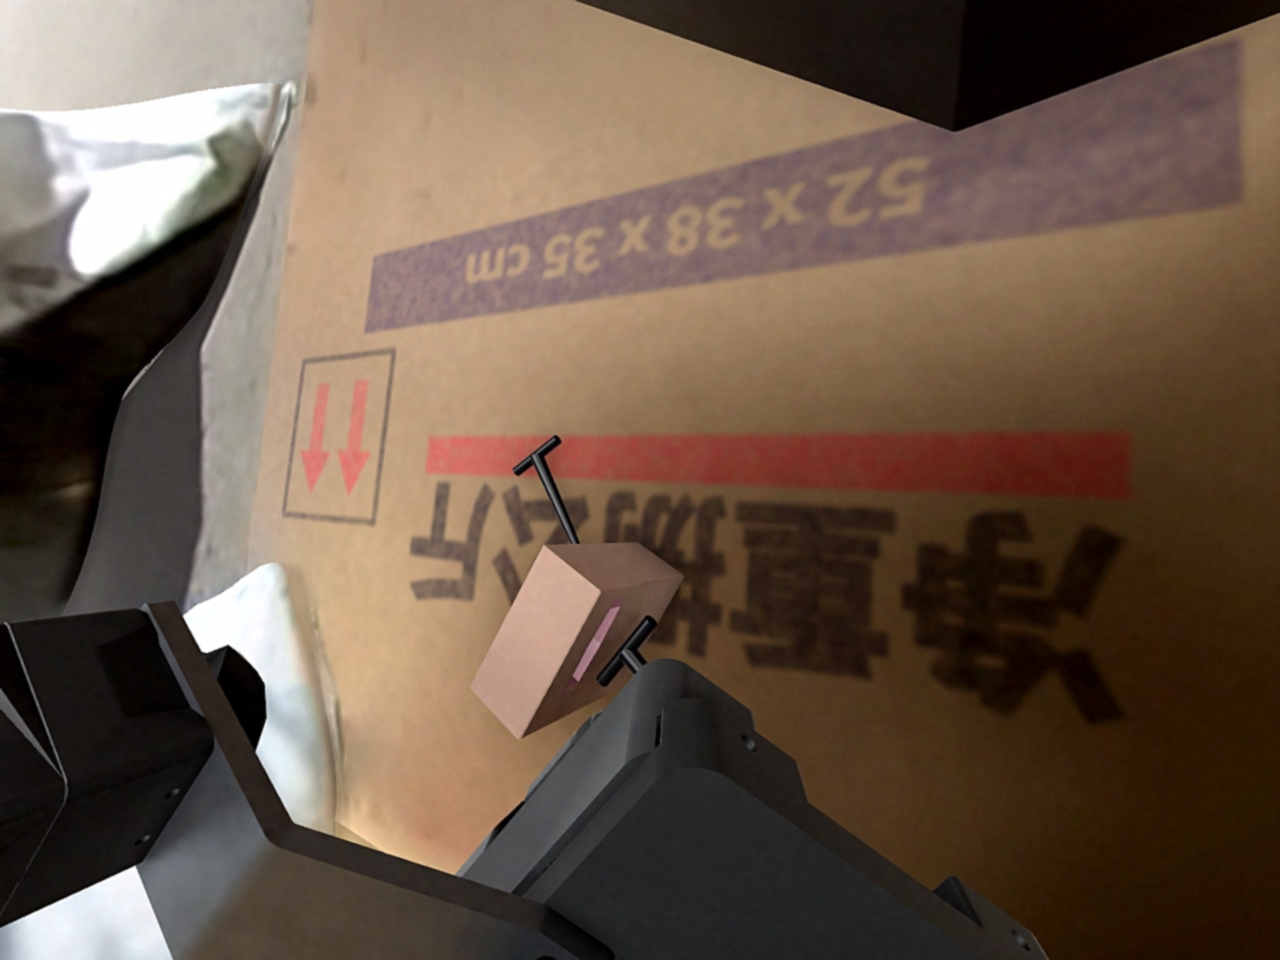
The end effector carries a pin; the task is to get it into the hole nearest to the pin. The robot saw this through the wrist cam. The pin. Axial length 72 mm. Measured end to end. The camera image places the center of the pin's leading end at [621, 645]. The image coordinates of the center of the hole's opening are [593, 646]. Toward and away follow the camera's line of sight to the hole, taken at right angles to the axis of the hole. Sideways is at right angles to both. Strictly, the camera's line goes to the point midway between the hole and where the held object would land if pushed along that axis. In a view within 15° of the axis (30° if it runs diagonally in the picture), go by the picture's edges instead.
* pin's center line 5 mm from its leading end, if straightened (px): [633, 655]
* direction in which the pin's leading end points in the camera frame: [-0.63, -0.61, 0.48]
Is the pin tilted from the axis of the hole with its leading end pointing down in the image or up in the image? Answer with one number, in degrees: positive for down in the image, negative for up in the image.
-10.3
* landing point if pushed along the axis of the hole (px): [608, 634]
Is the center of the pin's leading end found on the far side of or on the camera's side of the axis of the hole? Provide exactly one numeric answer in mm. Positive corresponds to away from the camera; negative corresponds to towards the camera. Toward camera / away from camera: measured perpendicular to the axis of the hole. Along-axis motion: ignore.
4.1
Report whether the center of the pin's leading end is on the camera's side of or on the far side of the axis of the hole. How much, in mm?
far side, 4.1 mm
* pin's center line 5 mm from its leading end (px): [631, 657]
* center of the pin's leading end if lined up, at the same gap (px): [607, 658]
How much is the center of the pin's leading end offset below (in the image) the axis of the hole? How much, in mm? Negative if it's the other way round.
-5.9
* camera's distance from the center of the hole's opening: 18.3 cm
